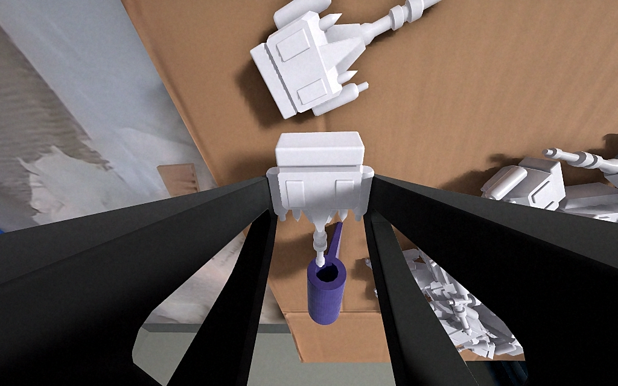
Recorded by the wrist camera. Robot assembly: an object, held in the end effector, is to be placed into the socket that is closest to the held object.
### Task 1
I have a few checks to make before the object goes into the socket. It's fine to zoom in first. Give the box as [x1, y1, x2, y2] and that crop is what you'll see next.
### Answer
[270, 210, 370, 310]
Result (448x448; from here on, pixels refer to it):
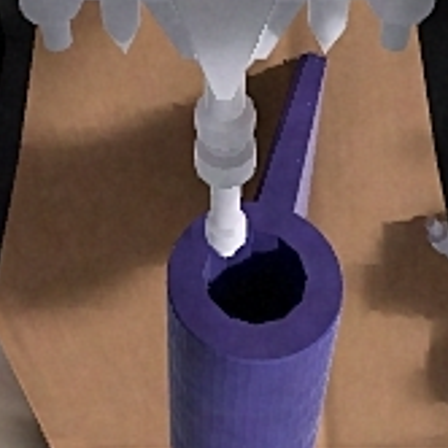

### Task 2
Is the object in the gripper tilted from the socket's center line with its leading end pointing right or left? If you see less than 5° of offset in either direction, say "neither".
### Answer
neither

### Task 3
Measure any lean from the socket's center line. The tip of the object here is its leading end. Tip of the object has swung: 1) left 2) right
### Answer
2

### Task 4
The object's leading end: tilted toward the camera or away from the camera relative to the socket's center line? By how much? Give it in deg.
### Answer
0°
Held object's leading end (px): [226, 248]
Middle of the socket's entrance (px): [254, 274]
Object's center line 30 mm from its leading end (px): [224, 53]
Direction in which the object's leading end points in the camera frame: [0.04, 0.80, 0.60]
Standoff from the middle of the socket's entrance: 4.3 mm
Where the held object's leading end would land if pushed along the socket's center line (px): [225, 270]
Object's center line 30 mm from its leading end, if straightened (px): [235, 55]
